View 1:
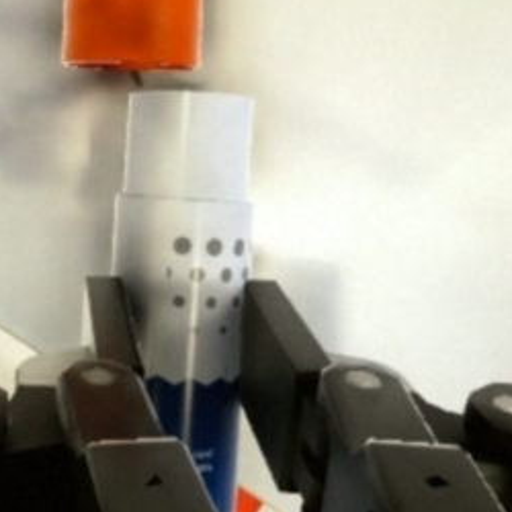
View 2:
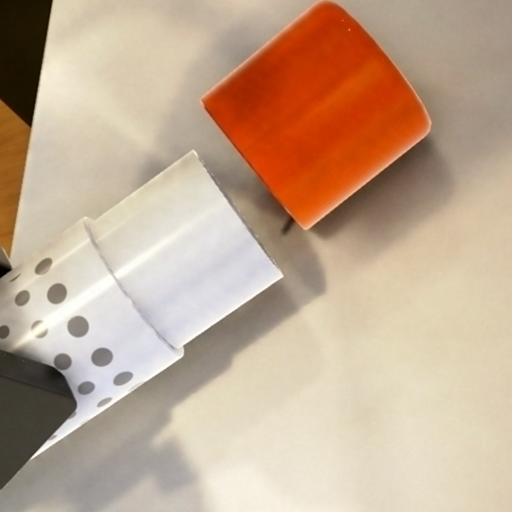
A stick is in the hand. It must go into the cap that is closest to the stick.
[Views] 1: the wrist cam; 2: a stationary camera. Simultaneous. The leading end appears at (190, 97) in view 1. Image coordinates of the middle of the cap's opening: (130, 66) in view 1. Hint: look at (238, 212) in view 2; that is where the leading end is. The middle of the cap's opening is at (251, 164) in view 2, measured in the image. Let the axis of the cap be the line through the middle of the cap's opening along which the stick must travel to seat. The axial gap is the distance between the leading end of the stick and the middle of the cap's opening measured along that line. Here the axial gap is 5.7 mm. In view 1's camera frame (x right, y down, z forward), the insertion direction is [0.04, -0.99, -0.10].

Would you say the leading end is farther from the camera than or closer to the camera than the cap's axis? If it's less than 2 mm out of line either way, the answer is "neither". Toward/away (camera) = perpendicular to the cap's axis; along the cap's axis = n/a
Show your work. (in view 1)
View 1: leading end at (190, 97), cap at (130, 66)
View 2: leading end at (238, 212), cap at (251, 164)
Let g be the gap along the axis, d the offset away from view 1's camera, and s the offset to the right in view 1
s ≈ 12.0 mm
In view 1 it looks 5.5 mm out along the axis: 1.0 g + 0.05 d = 5.5
In view 2 it looks 4.3 mm across the axis (down is positive): 0.78 d + 0.63 s = 4.3
Solving: g = 5.7 mm, d = -4.2 mm
Final answer: Closer

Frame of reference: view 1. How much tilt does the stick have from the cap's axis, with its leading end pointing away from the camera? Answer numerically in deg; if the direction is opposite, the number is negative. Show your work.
If it were straight, the stick would be seen about 89° from end-on
It's seen about 85° from end-on
Its rear end leans 89 - 85 = 4° closer to the camera, so its leading end points farther from the camera
Final answer: 4

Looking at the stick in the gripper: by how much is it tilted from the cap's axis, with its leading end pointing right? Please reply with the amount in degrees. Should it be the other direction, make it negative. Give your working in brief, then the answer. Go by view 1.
Leading end at (190, 97)
50 mm back along its center line: (175, 356)
If it were straight, that would be at (178, 352)
The difference has a component of 3.4 px left
At about 5.16 px/mm, that's 3.4 / 5.16 = 0.7 mm
Its rear end leans asin(0.7 / 50) = 1° that way, so its leading end points right
Final answer: 1
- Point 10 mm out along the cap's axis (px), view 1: (128, 117)
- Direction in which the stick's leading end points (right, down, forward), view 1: [0.06, -1.00, -0.03]
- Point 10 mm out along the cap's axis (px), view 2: (202, 204)
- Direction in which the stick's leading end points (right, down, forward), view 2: [0.79, -0.56, -0.24]
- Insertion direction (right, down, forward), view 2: [0.75, -0.61, -0.27]
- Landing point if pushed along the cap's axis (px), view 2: (268, 188)
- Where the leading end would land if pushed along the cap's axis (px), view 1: (192, 67)
